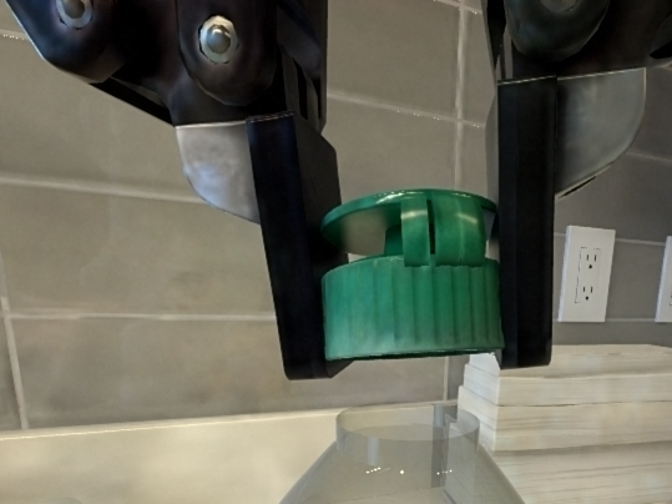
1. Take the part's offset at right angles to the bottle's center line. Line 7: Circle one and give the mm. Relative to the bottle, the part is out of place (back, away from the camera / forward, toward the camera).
Back, away from the camera, 1.5 mm
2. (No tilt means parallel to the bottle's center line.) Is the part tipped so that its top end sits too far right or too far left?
left
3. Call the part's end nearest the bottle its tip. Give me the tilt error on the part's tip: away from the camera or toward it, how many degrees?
Toward the camera, 9.4°
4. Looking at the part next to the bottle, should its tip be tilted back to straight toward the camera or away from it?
Its tip should be tilted back away from the camera.
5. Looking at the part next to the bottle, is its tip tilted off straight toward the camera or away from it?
Its tip is tilted off toward the camera.
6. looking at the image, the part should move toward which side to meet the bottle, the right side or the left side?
the left side
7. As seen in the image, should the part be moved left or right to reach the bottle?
Left
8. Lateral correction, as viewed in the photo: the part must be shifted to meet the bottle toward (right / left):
Left
